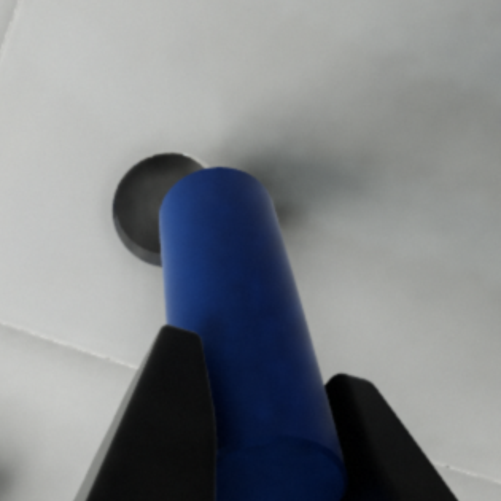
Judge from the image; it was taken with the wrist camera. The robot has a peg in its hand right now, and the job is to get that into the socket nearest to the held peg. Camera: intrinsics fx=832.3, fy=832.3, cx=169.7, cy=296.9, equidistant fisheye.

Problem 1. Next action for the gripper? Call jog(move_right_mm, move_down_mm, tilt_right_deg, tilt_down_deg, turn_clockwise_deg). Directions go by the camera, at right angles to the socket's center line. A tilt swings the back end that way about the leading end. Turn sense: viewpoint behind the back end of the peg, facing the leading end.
jog(-6.1, -0.3, 0, -27, 0)

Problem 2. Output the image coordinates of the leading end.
(216, 216)

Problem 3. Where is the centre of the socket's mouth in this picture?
(170, 210)

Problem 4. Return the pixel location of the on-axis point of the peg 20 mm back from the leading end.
(232, 304)

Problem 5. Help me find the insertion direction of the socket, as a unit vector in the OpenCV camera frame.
[-0.04, -0.19, 0.98]

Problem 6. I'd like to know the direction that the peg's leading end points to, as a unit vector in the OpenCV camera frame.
[-0.05, -0.61, 0.79]

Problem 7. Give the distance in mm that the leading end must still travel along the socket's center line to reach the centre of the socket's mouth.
Can't tell exactly from nearly end-on: about 2 to 15 mm. A look from the side would help.

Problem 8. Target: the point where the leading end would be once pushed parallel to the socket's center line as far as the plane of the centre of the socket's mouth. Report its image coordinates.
(212, 212)
